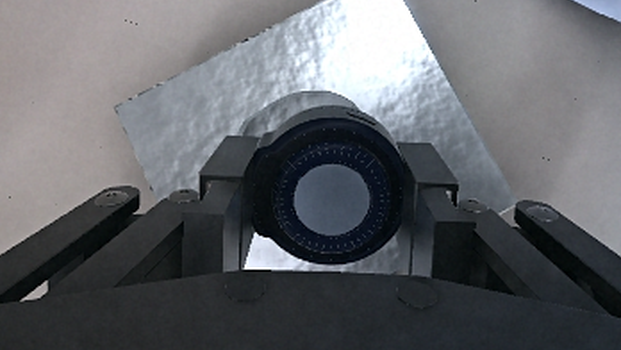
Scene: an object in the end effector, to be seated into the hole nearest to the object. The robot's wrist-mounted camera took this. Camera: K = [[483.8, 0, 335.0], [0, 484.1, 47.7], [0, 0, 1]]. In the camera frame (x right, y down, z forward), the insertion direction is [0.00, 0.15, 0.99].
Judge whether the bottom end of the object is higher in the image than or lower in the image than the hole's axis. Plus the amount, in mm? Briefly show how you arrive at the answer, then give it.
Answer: Leading end at (327, 172), hole at (307, 162)
Gap along the axis ≈ 6.4 mm
Pushed straight in, it lands at (327, 169)
Its miss has a component of 7.1 px toward the bottom of the picture
Scale that way ≈ 4.67 px/mm
Offset = 7.1 / 4.67 = 1.5 mm
=> 1.5 mm lower
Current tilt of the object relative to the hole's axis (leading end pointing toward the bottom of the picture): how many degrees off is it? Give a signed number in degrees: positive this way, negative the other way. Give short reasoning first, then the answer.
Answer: Leading end at (327, 172)
10 mm back along its center line: (326, 194)
If it were straight, that would be at (326, 178)
The difference has a component of 16.4 px toward the bottom of the picture
At about 5.56 px/mm, that's 16.4 / 5.56 = 2.9 mm
Its back end leans asin(2.9 / 10) = 17° that way, so its leading end points toward the top of the picture
=> -17
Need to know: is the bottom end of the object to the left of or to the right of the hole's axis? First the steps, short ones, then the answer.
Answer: Leading end at (327, 172), hole at (307, 162)
Gap along the axis ≈ 6.4 mm
Pushed straight in, it lands at (327, 169)
Its miss has a component of 20.2 px to the right
Scale that way ≈ 4.56 px/mm
Offset = 20.2 / 4.56 = 4.4 mm
=> right
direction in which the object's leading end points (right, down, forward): [-0.01, -0.15, 0.99]
